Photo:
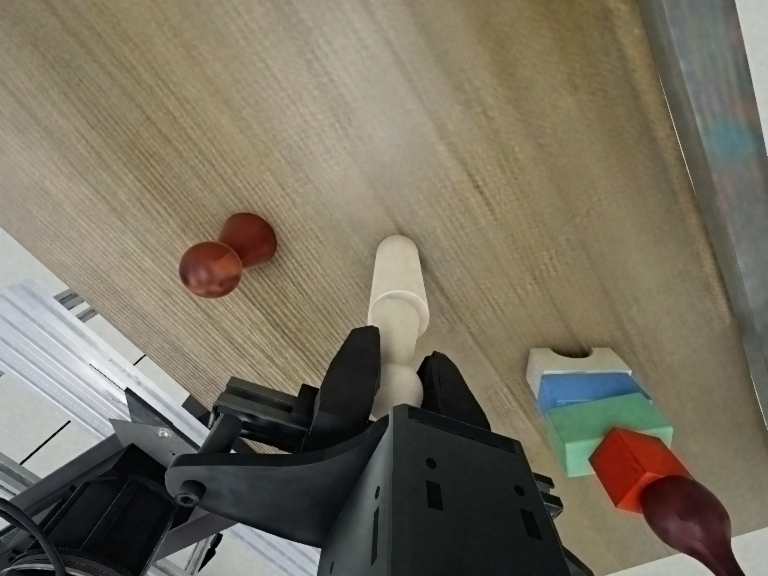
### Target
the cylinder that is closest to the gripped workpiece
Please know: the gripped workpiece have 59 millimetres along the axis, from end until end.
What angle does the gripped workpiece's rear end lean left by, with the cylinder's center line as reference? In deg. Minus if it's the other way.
0.0
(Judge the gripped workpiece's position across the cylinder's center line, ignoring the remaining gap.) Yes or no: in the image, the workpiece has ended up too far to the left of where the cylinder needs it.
Yes
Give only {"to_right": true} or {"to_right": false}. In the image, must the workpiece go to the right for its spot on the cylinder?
{"to_right": true}
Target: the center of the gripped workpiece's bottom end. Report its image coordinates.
(393,320)
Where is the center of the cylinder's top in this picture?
(398,319)
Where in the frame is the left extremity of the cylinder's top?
(367,319)
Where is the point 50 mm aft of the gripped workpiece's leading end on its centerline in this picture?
(393,395)
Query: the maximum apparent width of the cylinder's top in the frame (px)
61 px
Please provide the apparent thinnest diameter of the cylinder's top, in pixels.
53 px
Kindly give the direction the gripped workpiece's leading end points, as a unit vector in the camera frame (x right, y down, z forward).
[0.03, -0.43, 0.90]
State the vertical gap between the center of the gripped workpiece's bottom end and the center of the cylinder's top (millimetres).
1.4 mm
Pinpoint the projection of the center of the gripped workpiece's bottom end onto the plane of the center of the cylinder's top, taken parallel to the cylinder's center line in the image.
(393,319)
